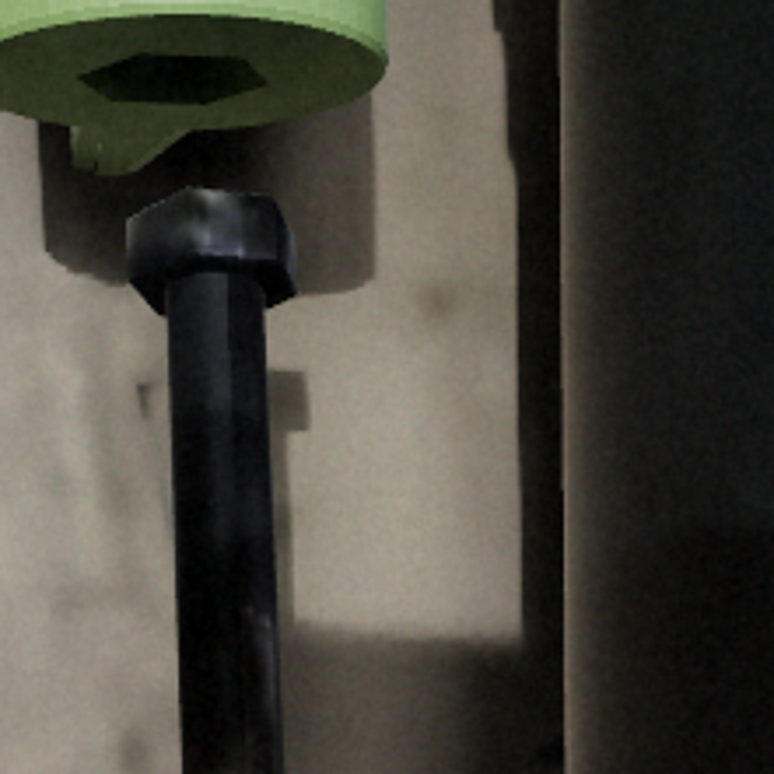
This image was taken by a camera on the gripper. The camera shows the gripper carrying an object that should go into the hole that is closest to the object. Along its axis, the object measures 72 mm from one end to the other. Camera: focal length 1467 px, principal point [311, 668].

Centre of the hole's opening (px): [174, 80]
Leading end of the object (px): [212, 224]
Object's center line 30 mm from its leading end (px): [226, 612]
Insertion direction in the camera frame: [-0.04, -0.99, -0.13]
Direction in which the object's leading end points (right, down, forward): [-0.05, -0.99, 0.16]
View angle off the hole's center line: 75 degrees
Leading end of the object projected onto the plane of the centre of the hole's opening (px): [205, 80]
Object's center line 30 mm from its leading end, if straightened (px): [230, 618]

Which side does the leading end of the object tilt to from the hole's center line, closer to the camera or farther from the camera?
Farther

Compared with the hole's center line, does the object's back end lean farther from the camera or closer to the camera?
Closer

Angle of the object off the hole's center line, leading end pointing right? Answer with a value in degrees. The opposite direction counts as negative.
1
